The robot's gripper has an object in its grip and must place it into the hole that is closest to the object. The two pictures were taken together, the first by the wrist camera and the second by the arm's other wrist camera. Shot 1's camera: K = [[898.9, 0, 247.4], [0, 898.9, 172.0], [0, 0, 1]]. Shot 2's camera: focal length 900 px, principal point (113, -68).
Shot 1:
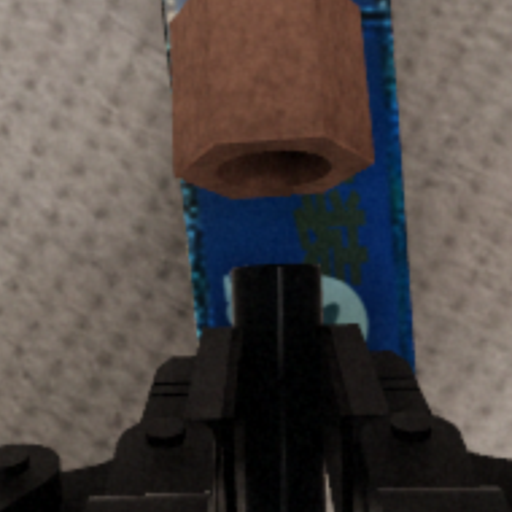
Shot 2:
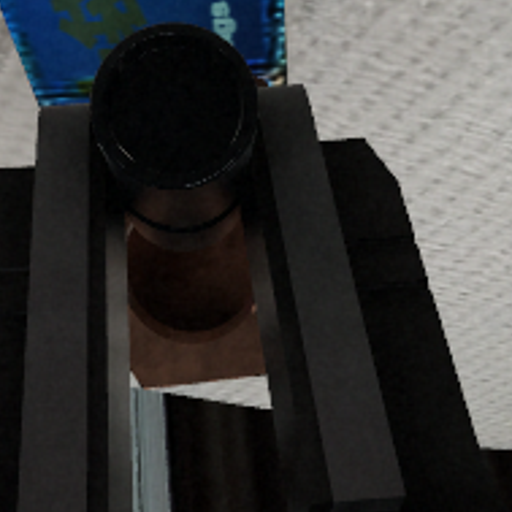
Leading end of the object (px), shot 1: (275, 267)
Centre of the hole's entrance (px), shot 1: (273, 170)
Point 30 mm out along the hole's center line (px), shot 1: (284, 349)
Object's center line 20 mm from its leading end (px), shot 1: (280, 383)
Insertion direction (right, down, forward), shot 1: [-0.05, -0.94, 0.33]
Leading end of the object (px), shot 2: (182, 185)
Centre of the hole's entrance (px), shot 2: (189, 266)
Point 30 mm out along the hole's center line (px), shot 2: (185, 292)
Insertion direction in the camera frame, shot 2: [0.10, 0.26, 0.96]
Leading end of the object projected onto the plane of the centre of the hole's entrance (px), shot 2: (185, 184)
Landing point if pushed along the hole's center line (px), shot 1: (271, 190)
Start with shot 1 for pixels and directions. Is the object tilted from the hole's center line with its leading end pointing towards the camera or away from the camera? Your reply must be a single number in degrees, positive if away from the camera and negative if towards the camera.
-9
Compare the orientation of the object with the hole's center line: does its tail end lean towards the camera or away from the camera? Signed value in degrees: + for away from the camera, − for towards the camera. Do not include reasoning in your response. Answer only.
9
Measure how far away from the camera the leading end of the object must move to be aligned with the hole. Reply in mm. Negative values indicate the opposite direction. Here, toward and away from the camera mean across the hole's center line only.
-10.9
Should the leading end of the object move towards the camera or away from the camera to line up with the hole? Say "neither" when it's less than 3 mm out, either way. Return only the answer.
Towards
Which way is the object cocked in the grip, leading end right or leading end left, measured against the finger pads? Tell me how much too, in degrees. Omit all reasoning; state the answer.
0°
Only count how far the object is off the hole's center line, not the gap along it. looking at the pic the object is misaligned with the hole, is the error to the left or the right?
to the left
